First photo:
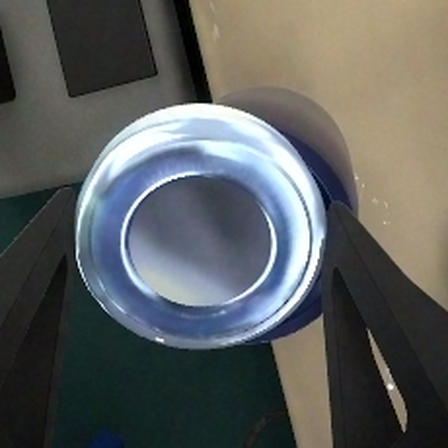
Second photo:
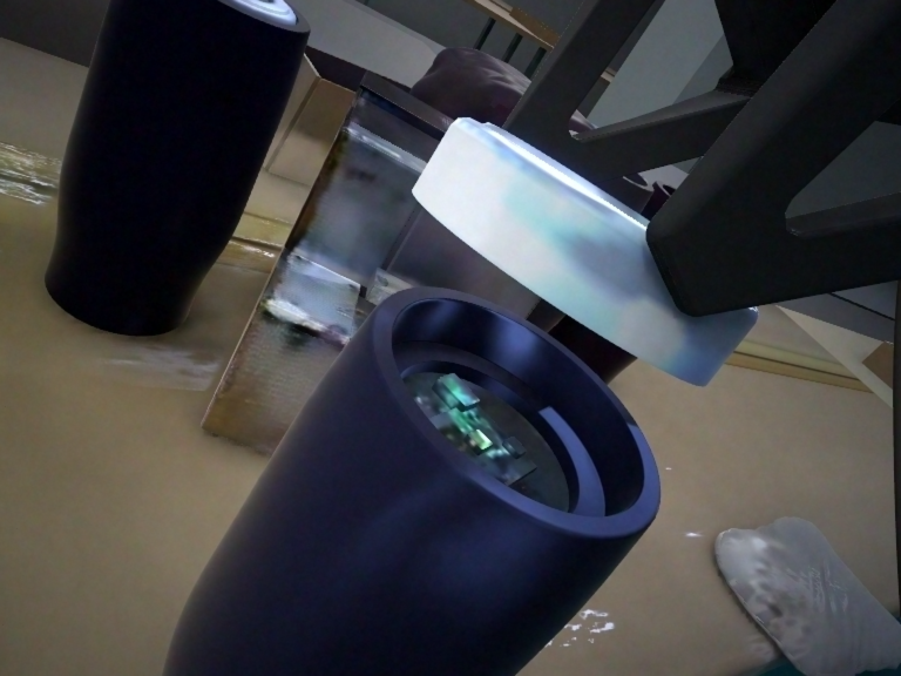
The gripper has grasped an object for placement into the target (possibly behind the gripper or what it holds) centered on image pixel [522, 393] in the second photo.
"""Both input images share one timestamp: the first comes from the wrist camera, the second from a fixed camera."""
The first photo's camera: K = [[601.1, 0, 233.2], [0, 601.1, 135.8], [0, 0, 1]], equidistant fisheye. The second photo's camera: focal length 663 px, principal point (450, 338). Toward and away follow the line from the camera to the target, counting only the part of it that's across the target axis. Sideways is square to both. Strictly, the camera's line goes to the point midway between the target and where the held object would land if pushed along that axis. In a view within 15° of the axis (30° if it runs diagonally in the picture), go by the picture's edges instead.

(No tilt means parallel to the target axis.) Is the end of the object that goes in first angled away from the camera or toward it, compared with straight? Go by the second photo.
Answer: toward
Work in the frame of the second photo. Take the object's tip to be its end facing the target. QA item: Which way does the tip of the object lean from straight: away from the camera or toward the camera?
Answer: The tip leans 12° toward the camera.
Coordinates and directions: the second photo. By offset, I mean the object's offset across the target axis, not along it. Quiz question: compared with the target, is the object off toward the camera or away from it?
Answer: Toward it
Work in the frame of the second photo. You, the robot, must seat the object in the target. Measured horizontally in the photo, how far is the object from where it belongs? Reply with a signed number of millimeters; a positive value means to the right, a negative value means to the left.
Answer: -8 mm
